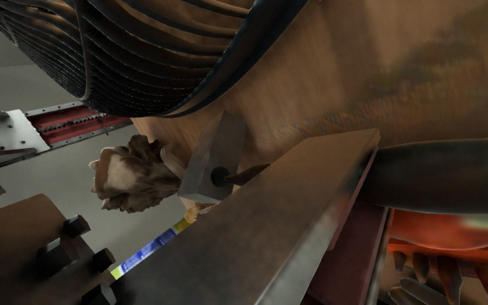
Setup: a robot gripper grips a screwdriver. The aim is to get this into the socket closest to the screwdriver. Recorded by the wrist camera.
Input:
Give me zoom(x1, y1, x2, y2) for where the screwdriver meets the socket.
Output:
zoom(180, 120, 280, 220)
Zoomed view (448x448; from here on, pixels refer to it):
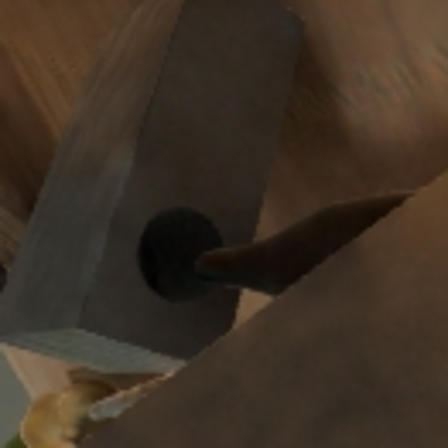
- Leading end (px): (204, 267)
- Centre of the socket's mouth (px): (182, 254)
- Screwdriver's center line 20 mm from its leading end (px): (301, 266)
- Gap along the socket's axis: 0.2 mm
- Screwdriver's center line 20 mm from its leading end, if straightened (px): (283, 250)
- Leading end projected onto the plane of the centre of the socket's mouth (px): (203, 267)
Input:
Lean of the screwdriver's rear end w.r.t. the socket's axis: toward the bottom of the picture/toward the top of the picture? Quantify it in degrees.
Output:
Down, 7°
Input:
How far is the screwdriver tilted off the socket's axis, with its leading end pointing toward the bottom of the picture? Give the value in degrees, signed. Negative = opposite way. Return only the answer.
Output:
-7
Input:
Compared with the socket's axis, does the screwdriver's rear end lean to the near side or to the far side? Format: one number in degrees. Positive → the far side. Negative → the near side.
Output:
7
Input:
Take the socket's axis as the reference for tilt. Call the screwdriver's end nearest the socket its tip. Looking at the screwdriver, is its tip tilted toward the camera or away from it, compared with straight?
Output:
toward
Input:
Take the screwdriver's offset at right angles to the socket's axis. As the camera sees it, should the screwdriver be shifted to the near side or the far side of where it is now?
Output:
the near side
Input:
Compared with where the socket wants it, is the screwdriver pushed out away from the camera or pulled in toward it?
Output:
Pushed out
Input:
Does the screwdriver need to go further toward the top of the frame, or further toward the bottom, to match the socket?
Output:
Further toward the top
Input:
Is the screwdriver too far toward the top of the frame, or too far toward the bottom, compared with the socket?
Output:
Too far toward the bottom
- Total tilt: 10°
